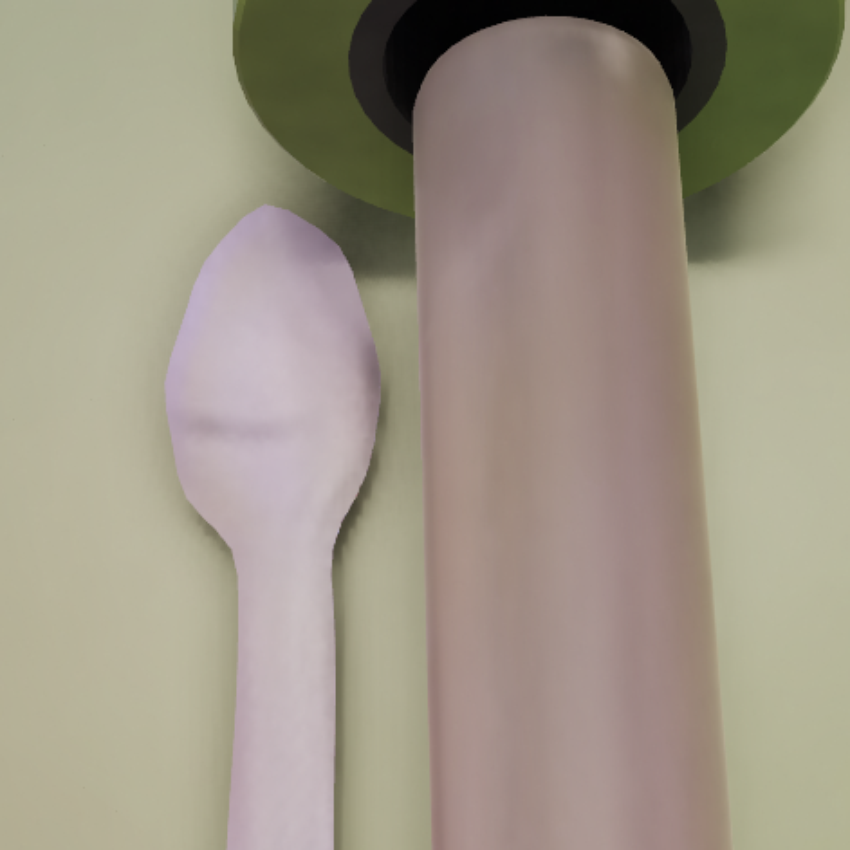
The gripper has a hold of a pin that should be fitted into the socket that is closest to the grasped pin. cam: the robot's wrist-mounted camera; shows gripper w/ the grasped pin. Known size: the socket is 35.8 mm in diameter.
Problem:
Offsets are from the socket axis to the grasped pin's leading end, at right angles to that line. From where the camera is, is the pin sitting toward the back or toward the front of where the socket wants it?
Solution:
back
